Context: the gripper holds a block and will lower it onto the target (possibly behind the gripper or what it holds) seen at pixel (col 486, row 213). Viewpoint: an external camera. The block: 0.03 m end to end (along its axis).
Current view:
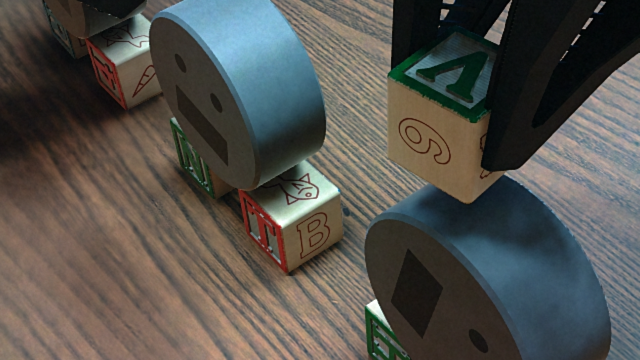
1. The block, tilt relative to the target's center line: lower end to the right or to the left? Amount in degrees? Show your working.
Lower end at x=458, y=153
30 mm back along its center line: x=464, y=69
If it were straight, that would be at x=461, y=70
The difference has a component of 2.4 px to the right
At about 3.91 px/mm, that's 2.4 / 3.91 = 0.6 mm
Its upper end leans asin(0.6 / 30) = 1° that way, so its lower end points to the left
Answer: Left, 1 degree

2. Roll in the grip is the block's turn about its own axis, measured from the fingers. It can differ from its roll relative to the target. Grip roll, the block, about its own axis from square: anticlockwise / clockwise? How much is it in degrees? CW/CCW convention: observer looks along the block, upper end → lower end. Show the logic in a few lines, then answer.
Across its lower end, its midline runs from x=417, y=131 to x=501, y=177
Square in the fingers, that would run from x=422, y=127 to x=496, y=181
So it's rolled about 8° anticlockwise
Answer: Anticlockwise, 8 degrees

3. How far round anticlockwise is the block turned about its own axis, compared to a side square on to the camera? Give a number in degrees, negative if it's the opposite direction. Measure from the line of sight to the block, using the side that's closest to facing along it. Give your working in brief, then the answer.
Across its lower end, its midline runs from x=417, y=131 to x=501, y=177
Square to the camera, that would run from x=405, y=150 to x=511, y=157
So it's rolled about 35° clockwise
Answer: -35

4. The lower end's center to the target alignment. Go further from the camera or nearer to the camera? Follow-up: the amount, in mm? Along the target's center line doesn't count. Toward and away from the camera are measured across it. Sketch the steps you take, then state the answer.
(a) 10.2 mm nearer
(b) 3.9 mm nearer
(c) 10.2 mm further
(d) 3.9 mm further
Lower end at x=458, y=153, target at x=486, y=213
Gap along the axis ≈ 12.6 mm
Pushed straight on, it lands at x=457, y=185
Its miss has a component of 26.1 px further from the camera
Scale that way ≈ 2.55 px/mm
Offset = 26.1 / 2.55 = 10.2 mm
Answer: a

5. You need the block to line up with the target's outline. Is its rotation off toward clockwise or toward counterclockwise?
It's off toward counterclockwise.

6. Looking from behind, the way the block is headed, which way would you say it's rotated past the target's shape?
Counterclockwise.

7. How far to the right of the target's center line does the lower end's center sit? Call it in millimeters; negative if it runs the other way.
-8.9

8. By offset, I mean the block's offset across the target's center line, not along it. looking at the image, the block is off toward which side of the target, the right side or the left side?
the left side

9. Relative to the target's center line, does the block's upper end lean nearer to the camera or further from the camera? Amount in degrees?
Further, 1 degree
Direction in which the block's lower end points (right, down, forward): [0.05, 0.71, 0.70]
